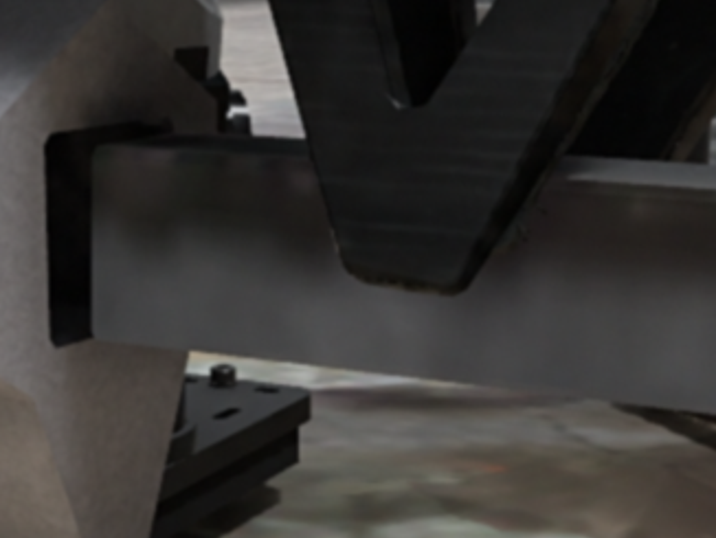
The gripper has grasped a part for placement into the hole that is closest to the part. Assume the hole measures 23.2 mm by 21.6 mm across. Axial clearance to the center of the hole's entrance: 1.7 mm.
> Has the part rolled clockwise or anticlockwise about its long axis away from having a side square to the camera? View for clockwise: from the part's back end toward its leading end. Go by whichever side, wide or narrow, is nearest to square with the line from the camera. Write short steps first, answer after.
Across its leading end, its midline runs from x=141, y=324 to x=142, y=137
Square to the camera, that would run from x=133, y=325 to x=150, y=137
So it's rolled about 10° anticlockwise
Answer: anticlockwise
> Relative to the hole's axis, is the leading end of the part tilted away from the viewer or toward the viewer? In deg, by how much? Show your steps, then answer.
If it were straight, the part would be seen about 56° from end-on
It's seen about 62° from end-on
Its back end leans 62 - 56 = 6° away from the viewer, so its leading end points toward the viewer
Answer: toward, 6°
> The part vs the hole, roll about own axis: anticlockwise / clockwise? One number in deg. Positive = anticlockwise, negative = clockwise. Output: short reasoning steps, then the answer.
Across its leading end, its midline runs from x=141, y=324 to x=142, y=137
Matched to the hole, that would run from x=141, y=324 to x=142, y=138
So it's rolled about 1° clockwise
Answer: -1
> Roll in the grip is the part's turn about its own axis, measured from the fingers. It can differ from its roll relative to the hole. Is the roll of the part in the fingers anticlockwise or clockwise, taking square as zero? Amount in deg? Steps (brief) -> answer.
Across its leading end, its midline runs from x=141, y=324 to x=142, y=137
Square in the fingers, that would run from x=125, y=323 to x=158, y=141
So it's rolled about 21° anticlockwise
Answer: anticlockwise, 21°
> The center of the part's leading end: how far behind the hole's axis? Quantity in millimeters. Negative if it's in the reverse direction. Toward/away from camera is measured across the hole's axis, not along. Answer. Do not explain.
2.7
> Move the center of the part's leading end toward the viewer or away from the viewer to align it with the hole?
toward
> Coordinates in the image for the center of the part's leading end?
x=141, y=232
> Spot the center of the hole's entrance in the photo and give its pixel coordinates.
x=113, y=229
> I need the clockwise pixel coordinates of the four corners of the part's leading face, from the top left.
x=91, y=146, x=189, y=129, x=186, y=308, x=91, y=341
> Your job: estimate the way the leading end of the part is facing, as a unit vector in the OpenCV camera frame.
[-0.89, -0.13, 0.43]
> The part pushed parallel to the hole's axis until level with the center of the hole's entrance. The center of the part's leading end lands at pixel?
x=128, y=231
